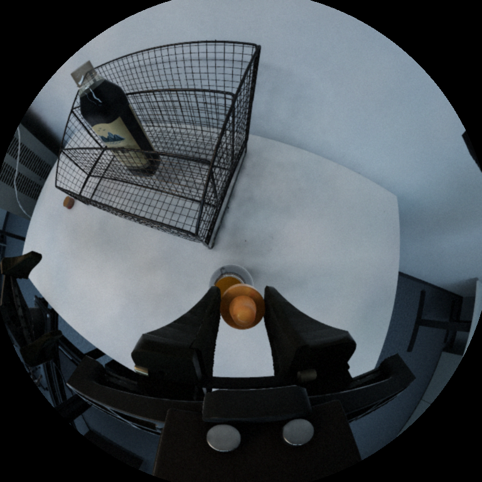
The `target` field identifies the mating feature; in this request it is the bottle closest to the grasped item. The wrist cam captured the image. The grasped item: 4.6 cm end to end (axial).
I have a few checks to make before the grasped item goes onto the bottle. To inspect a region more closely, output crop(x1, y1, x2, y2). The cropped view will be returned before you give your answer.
crop(190, 250, 290, 350)
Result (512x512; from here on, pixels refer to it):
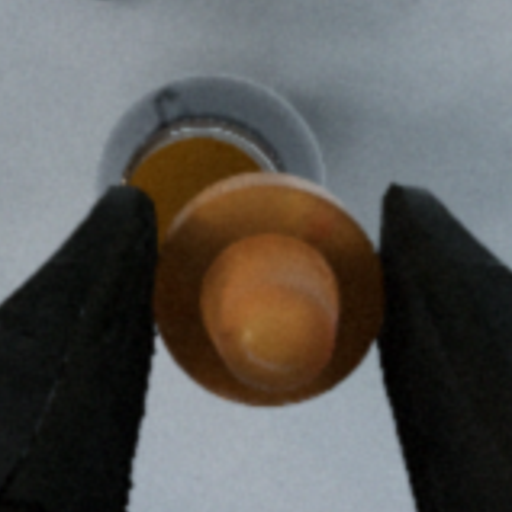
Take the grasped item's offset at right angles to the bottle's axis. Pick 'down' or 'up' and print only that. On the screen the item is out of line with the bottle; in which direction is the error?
down
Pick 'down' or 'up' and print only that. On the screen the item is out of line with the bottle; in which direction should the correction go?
up
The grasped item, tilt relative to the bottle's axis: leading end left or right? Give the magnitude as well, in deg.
Right, 1 deg
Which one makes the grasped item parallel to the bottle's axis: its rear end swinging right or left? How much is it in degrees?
Right, 1 deg
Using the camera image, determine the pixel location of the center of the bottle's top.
(199, 212)
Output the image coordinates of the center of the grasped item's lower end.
(264, 276)
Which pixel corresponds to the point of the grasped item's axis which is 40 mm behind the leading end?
(276, 334)
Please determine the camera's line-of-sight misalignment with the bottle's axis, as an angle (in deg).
6 deg
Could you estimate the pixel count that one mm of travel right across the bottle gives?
6.1
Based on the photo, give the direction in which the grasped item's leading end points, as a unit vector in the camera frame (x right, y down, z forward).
[-0.02, 0.21, 0.98]
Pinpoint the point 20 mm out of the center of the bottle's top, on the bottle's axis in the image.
(195, 225)
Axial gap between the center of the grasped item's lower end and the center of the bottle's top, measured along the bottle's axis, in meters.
Unclear when looking along the axis: probably 0.0090 to 0.0250 m. A side view would help.
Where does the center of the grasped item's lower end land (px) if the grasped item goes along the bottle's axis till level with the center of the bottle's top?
(261, 261)
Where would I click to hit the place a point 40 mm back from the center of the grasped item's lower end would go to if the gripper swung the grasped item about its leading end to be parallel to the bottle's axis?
(280, 338)
